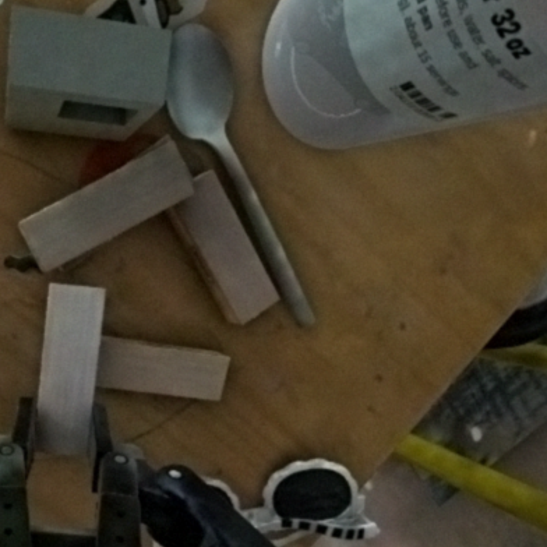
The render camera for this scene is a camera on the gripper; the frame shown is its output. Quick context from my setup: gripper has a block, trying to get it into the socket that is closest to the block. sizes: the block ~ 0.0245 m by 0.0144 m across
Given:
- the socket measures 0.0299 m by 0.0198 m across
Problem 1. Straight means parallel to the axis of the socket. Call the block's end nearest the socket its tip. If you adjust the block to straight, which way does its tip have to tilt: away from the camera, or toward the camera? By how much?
Toward the camera, 4 degrees
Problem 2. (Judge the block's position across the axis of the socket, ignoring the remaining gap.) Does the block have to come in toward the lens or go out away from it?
in
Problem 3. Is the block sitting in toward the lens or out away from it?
out
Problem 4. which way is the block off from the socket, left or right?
left
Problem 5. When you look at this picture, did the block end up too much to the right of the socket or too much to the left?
left
